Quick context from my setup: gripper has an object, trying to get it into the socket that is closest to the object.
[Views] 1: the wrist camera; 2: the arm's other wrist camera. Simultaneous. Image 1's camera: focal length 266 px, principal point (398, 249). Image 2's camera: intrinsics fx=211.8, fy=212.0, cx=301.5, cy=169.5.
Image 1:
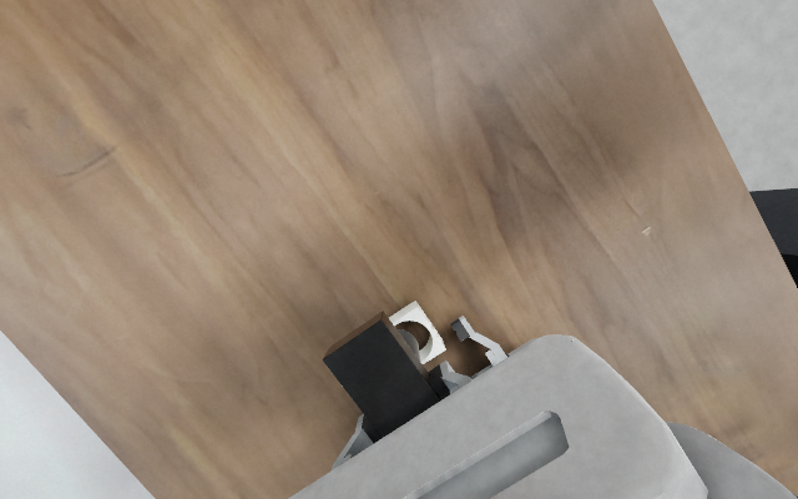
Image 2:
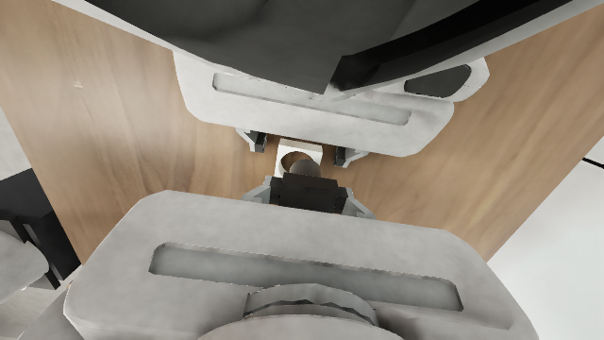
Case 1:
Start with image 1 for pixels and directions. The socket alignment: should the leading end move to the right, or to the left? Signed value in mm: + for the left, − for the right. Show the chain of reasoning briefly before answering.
Leading end at (398, 348), socket at (409, 343)
Gap along the axis ≈ 3.3 mm
Pushed straight in, it lands at (398, 346)
Its miss has a component of 11.4 px to the left
Scale that way ≈ 1.13 px/mm
Offset = 11.4 / 1.13 = 10.1 mm
Answer: -10.1
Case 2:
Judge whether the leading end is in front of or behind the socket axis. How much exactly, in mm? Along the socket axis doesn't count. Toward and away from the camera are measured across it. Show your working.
Image 1: leading end at (398, 348), socket at (409, 343)
Image 2: leading end at (305, 173), socket at (297, 168)
Let g be the gap along the axis, d the offset away from image 1's camera, and s the offset to the right in image 1
s ≈ -10.1 mm
In image 1 it looks 3.9 mm out along the axis: 0.45 g + 0.89 d + 0.04 s = 3.9
In image 2 it looks 4.5 mm out along the axis: 0.48 g - 0.72 d - 0.51 s = 4.5
Solving: g = 3.4 mm, d = 3.1 mm
Answer: 3.1 mm behind
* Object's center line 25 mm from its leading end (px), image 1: (398, 364)
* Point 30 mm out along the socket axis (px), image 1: (411, 361)
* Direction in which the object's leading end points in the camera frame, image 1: [0.01, -0.11, 0.99]
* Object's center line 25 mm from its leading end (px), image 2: (305, 186)
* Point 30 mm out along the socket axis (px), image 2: (295, 182)
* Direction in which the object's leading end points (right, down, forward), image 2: [0.03, -0.50, 0.86]
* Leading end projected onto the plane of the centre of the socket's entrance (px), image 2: (305, 171)
